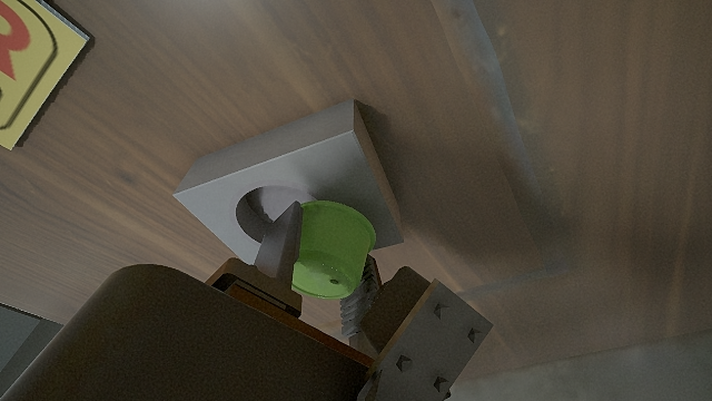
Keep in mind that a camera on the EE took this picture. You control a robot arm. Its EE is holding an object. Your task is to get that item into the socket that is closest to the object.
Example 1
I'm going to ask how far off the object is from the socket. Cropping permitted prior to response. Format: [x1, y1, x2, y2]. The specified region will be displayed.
[110, 30, 460, 380]
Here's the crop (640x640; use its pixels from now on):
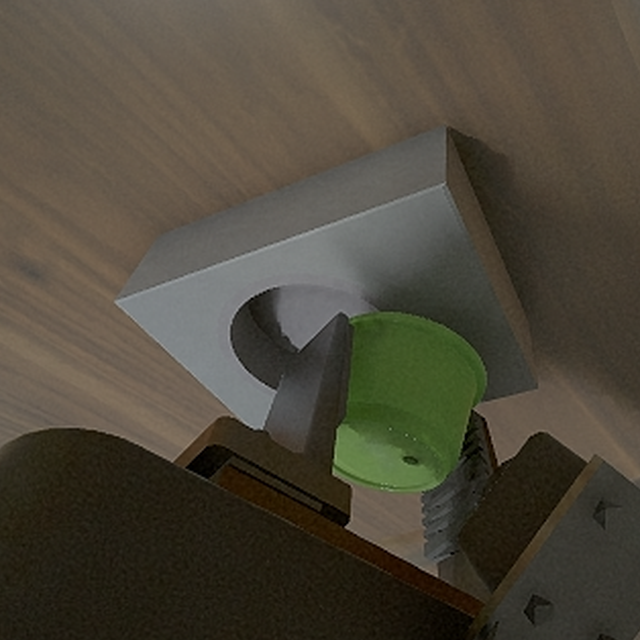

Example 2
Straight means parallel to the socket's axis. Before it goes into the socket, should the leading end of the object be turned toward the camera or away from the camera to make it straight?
away

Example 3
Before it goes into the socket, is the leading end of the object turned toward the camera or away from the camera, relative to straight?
toward

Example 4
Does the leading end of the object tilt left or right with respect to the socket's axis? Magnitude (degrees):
9.0° right

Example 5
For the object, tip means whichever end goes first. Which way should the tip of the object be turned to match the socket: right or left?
Left
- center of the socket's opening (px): (317, 349)
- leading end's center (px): (405, 368)
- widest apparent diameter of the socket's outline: 173 px
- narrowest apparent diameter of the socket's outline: 115 px
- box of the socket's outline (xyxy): [230, 284, 401, 401]
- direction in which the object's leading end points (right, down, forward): [0.17, -0.71, 0.68]
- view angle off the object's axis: 53.7°
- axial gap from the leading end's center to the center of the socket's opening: 8 mm
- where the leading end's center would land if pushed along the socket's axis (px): (406, 349)
